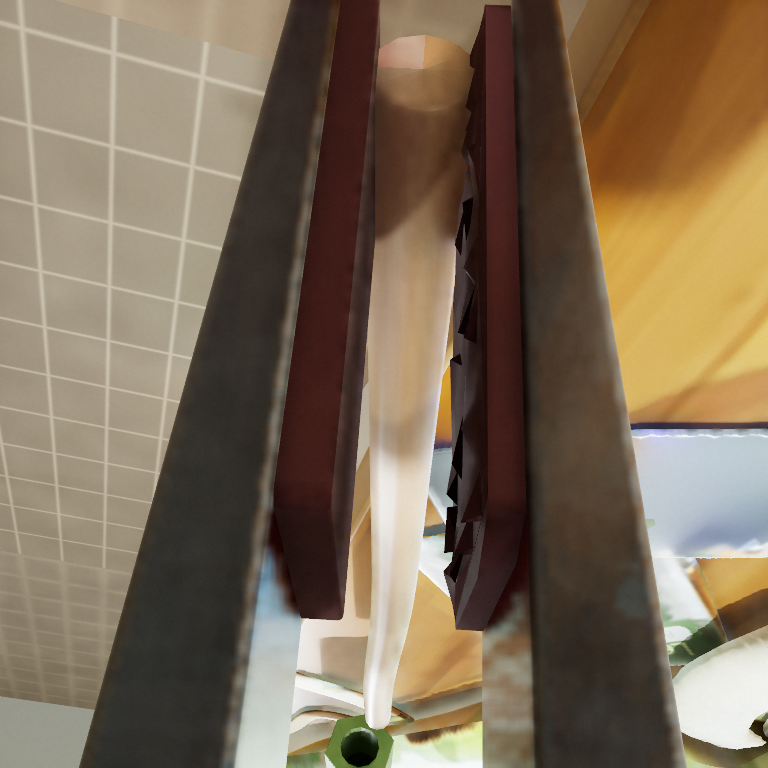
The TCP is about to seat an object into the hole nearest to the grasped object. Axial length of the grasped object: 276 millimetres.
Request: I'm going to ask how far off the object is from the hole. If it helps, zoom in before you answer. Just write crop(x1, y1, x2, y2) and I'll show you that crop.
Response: crop(320, 648, 440, 768)
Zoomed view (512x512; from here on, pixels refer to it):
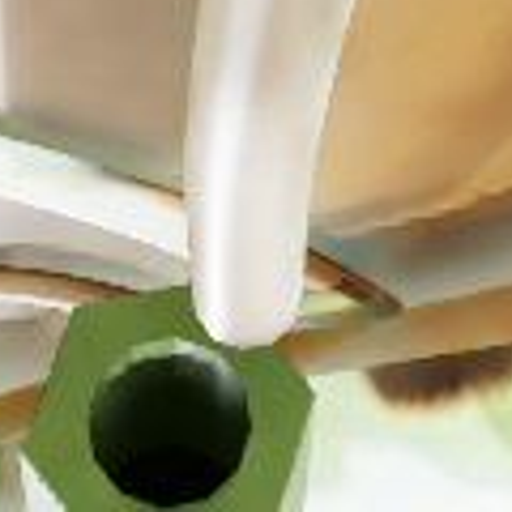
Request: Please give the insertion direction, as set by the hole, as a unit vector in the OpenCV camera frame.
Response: [-0.02, 0.59, 0.80]
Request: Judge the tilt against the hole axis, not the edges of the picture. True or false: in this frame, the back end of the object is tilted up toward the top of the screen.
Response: False
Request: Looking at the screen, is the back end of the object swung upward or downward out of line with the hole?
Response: downward
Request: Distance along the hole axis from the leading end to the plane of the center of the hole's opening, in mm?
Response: Hard to tell from nearly end-on: about 5 to 40 mm. A look from the side would help.
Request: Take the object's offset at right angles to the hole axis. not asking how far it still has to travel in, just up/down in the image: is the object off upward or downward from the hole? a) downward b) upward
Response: b
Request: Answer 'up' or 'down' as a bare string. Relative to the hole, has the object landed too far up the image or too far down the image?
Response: up
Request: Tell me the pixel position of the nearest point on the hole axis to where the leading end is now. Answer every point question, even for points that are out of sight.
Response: (168, 349)
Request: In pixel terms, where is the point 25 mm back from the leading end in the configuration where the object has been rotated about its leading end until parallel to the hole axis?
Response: (251, 197)
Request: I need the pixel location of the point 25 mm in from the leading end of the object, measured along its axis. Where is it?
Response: (250, 230)
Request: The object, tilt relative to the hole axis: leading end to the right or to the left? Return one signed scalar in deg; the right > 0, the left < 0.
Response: 0
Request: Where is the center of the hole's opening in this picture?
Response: (169, 422)
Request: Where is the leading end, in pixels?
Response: (246, 290)
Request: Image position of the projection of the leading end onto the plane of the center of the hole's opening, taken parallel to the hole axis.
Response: (242, 366)
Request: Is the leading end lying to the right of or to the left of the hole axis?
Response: right
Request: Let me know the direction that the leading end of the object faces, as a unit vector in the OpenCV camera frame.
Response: [-0.02, 0.51, 0.86]
